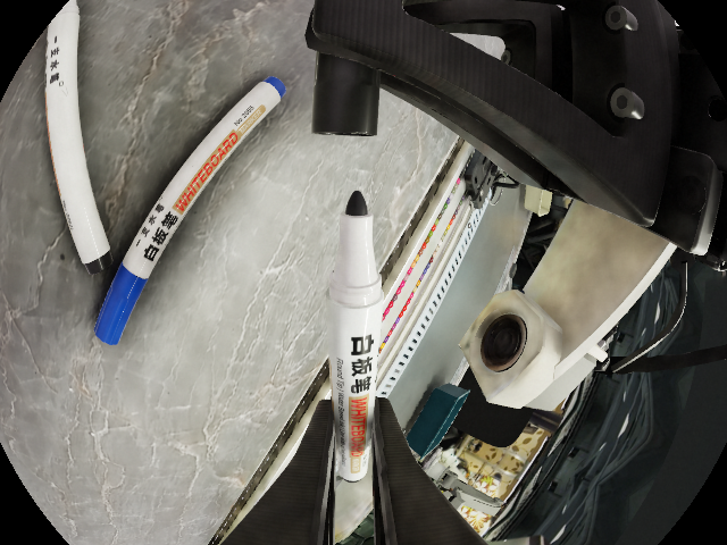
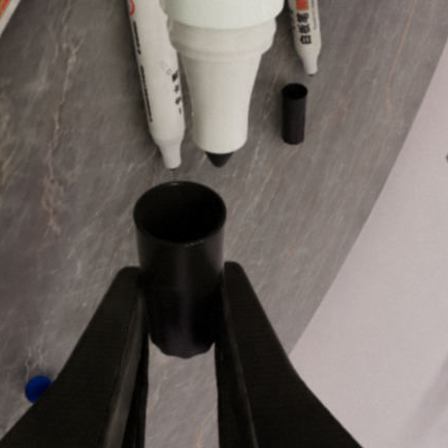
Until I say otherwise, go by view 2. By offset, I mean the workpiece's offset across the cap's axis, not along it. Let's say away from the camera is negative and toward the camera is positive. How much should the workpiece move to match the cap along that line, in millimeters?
-3.1 mm

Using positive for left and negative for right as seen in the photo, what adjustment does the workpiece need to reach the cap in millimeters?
+5.6 mm

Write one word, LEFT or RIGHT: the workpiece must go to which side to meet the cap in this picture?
LEFT

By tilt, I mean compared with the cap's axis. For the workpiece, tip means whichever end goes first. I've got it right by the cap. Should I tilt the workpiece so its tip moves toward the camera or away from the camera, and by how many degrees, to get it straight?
Tip toward the camera, 2°

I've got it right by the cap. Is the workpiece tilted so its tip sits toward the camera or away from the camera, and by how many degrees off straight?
Tip away from the camera, 2°

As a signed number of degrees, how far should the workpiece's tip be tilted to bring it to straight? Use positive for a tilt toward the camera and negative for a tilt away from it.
+2°
